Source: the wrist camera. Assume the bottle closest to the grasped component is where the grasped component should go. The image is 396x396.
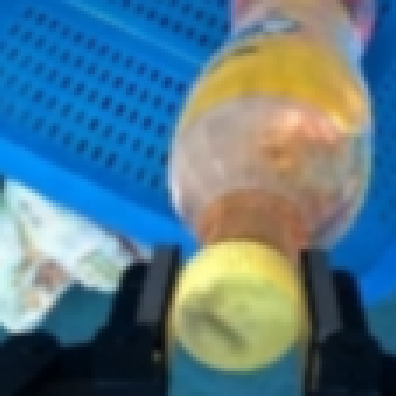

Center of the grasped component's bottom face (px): (238, 293)
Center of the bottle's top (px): (246, 265)
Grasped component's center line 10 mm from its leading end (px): (238, 315)
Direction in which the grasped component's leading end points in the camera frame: [0.04, -0.28, 0.96]
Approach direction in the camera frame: [0.17, -0.40, 0.90]
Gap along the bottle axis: 17 mm
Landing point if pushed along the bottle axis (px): (247, 252)
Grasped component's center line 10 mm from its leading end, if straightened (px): (233, 319)
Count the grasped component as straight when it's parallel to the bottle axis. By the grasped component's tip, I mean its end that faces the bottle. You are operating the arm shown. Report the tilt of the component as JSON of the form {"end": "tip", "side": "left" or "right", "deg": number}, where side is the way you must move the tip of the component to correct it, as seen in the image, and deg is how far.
{"end": "tip", "side": "right", "deg": 6}
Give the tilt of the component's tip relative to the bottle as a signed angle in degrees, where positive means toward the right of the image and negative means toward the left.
-6°
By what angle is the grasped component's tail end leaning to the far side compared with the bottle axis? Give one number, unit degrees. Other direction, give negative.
-9
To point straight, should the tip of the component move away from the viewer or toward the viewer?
toward
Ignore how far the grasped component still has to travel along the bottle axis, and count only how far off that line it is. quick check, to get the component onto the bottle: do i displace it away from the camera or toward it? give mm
away from the camera, 5 mm
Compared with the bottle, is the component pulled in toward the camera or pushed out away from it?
Pulled in
